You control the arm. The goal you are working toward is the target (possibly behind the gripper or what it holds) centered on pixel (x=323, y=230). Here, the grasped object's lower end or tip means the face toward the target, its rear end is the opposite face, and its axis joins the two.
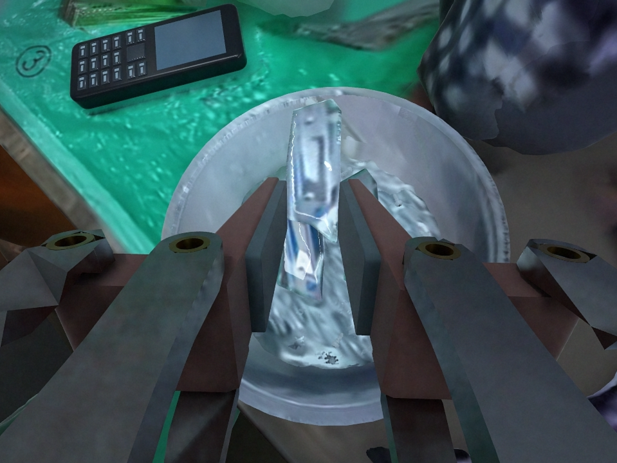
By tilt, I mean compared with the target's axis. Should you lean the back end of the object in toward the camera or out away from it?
away

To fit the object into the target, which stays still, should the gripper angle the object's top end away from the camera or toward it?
Angle the top end 3 degrees away from the camera.

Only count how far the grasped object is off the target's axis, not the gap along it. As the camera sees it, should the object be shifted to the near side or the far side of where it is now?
the near side

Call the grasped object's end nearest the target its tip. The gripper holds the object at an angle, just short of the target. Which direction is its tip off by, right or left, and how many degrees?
Left, 6 degrees
